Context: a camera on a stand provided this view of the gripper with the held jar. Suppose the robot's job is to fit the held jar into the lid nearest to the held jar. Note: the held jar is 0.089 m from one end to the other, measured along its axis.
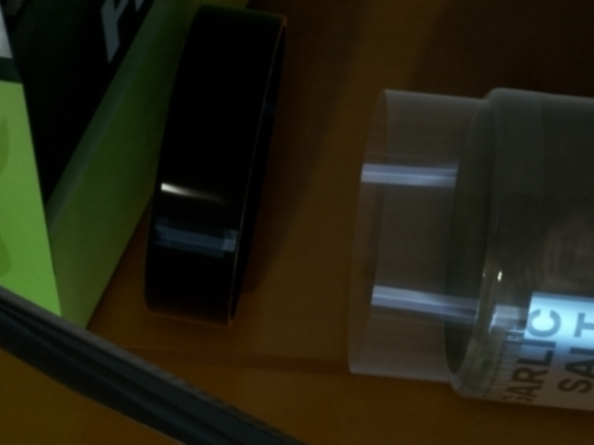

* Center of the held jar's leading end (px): (366,231)
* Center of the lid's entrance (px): (258,173)
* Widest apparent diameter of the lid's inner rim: 300 px
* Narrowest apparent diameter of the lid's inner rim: 14 px
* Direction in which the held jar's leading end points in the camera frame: [-0.99, -0.10, 0.02]
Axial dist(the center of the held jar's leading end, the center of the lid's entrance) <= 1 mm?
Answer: No
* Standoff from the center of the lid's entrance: 17 mm
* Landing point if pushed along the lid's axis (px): (248,210)
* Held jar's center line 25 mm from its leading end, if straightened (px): (546,263)
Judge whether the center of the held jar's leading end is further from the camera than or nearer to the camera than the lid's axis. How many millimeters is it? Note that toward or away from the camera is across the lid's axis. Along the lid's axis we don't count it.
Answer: Can't tell exactly from this view: probably between 9 mm nearer and 4 mm further. A closer look or another angle would help.
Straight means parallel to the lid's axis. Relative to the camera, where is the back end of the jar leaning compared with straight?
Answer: Away from the camera
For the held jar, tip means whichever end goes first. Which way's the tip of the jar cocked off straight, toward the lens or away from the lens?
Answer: Toward
